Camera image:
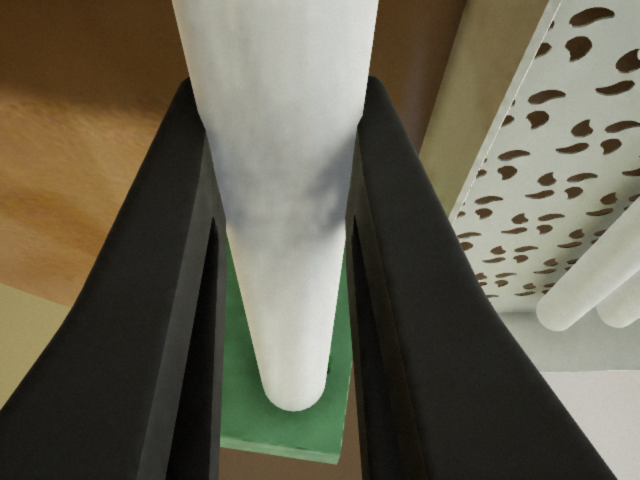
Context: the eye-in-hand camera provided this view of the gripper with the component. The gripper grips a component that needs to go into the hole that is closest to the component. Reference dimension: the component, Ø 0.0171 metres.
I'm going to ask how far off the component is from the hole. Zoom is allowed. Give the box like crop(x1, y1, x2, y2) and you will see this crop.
crop(190, 280, 390, 480)
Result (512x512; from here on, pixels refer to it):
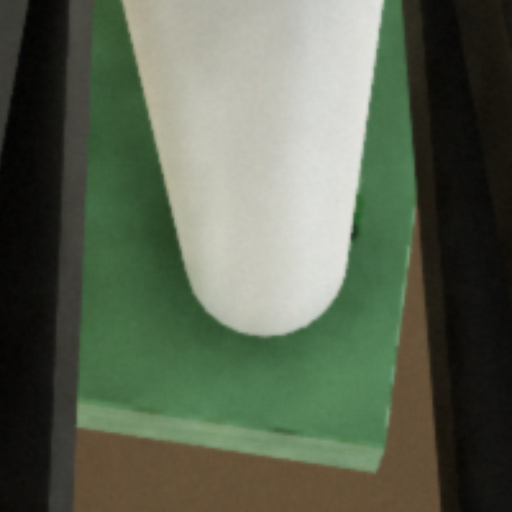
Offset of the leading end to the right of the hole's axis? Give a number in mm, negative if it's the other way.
-1.4
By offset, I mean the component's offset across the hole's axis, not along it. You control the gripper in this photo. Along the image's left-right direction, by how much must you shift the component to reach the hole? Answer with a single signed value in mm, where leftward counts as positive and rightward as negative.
-1.4 mm
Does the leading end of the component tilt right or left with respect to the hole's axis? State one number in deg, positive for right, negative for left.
-0.6
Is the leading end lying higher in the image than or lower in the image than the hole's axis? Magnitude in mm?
6.8 mm lower
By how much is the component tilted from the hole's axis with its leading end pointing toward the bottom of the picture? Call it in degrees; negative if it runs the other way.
1.1
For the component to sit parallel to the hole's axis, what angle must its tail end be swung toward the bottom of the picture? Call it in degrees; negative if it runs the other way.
1.1
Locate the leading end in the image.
(266, 254)
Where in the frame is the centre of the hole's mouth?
(280, 199)
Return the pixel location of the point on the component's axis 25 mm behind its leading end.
(263, 193)
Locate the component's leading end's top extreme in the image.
(267, 174)
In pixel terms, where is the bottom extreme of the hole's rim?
(279, 283)
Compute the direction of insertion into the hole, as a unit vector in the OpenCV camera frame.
[-0.01, 0.39, 0.92]
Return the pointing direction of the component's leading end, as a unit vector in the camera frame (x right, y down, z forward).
[-0.02, 0.41, 0.91]
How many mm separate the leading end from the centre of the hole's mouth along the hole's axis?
Unclear when looking along the axis: probably 0 to 9 mm. A look from the side would help.
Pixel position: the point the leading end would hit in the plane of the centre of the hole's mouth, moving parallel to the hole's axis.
(267, 262)
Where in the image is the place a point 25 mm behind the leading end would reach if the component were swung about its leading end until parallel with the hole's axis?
(260, 198)
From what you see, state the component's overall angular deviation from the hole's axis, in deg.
1.2
